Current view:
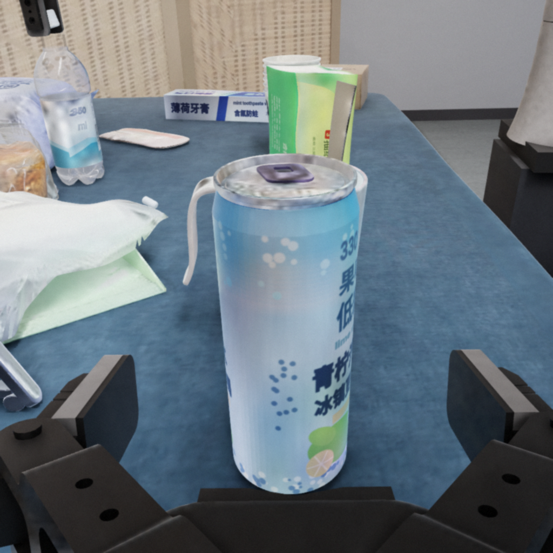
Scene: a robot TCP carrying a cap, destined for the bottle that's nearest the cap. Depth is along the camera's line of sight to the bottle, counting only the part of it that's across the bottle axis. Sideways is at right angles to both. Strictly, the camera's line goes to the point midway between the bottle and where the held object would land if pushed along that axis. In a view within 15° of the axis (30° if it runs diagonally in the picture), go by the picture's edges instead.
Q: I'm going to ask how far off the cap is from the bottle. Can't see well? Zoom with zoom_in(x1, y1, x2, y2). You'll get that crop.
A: zoom_in(0, 0, 100, 100)
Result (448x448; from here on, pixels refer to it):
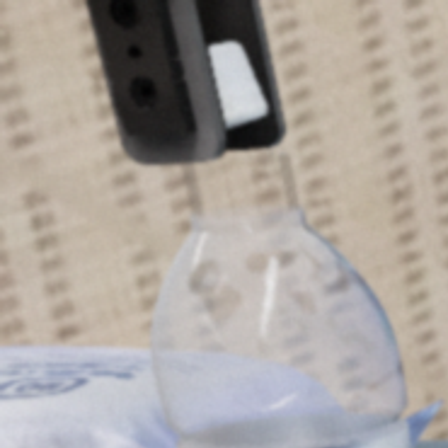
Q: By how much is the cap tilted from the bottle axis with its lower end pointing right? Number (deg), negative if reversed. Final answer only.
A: 13
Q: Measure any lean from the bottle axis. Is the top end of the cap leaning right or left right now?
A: Left
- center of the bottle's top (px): (235, 155)
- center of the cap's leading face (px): (206, 133)
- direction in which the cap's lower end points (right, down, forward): [0.26, 0.84, 0.47]
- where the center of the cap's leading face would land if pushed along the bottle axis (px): (211, 160)
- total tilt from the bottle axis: 14°
